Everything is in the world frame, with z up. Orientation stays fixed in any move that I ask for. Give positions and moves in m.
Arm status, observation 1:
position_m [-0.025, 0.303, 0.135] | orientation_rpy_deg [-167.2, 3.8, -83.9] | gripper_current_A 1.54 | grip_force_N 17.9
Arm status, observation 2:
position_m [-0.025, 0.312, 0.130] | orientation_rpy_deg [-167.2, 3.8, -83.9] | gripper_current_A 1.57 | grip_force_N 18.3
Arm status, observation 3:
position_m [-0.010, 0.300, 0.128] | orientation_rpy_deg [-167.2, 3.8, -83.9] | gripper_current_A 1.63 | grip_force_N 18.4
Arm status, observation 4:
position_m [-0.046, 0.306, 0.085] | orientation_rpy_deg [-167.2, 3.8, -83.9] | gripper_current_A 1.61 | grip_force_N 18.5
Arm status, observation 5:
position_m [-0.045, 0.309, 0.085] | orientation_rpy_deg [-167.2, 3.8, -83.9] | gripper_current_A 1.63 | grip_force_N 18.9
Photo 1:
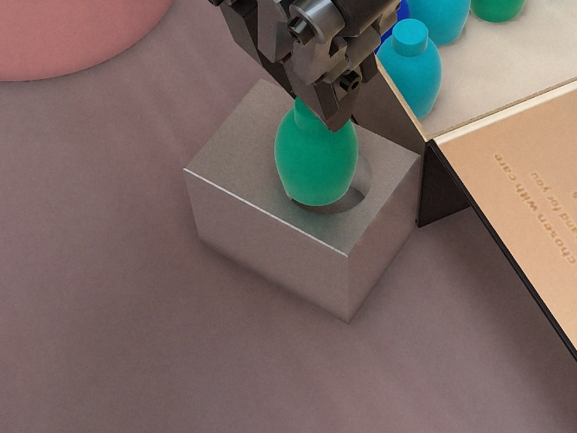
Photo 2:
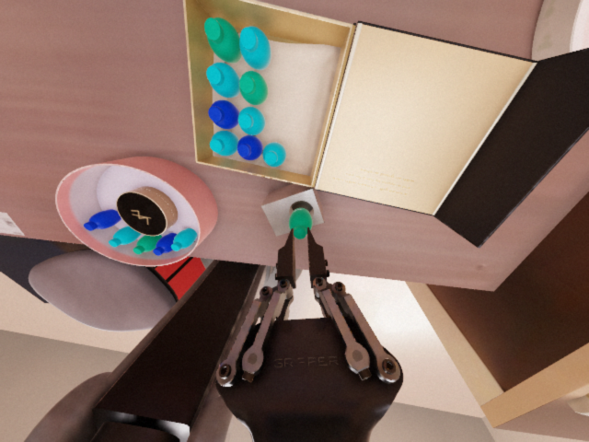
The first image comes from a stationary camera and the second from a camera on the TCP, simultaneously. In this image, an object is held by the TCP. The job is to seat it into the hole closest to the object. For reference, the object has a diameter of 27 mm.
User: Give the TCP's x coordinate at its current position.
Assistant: -0.045
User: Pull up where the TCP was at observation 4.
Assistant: [-0.046, 0.306, 0.085]
